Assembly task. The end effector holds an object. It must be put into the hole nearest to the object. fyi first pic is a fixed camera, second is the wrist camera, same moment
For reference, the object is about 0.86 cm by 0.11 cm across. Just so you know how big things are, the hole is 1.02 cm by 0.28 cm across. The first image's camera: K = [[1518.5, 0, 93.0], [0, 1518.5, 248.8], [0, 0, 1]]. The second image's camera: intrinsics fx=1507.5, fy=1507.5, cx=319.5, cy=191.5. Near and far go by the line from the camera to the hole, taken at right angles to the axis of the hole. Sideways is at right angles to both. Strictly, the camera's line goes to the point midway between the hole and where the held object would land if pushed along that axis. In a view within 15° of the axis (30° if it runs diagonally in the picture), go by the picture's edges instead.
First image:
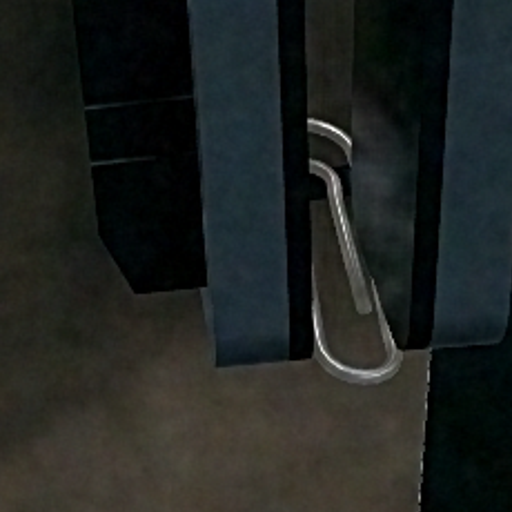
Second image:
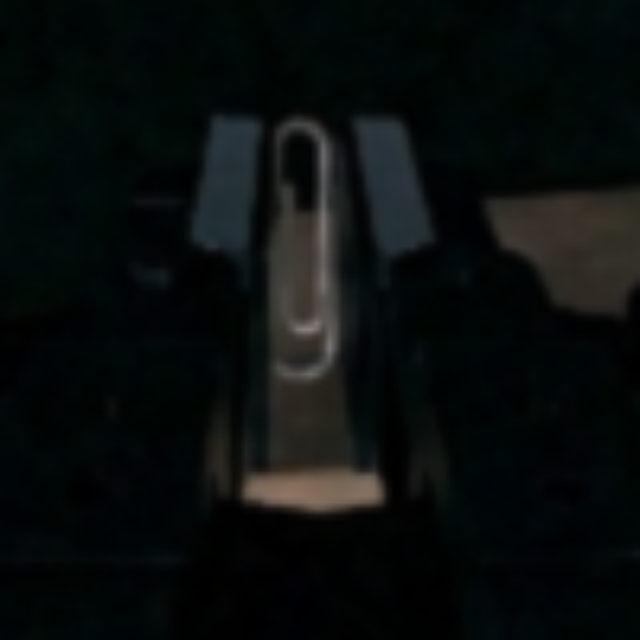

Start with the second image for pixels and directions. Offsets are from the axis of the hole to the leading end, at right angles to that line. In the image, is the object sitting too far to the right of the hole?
No

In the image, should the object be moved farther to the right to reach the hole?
Yes

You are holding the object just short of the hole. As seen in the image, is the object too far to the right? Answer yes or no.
No

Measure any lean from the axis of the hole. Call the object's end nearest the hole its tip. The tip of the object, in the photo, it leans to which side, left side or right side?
left

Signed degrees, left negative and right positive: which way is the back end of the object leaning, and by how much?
+7°

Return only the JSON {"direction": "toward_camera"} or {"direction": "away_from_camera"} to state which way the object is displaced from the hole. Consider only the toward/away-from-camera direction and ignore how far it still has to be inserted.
{"direction": "toward_camera"}

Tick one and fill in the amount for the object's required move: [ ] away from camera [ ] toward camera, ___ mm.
Away from camera, 7.3 mm

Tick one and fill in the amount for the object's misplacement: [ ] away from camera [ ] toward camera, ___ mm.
Toward camera, 7.3 mm

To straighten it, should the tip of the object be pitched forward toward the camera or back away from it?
The tip should be pitched back away from the camera.

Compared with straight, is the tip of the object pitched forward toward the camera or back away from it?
The tip is pitched forward toward the camera.

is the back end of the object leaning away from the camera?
yes
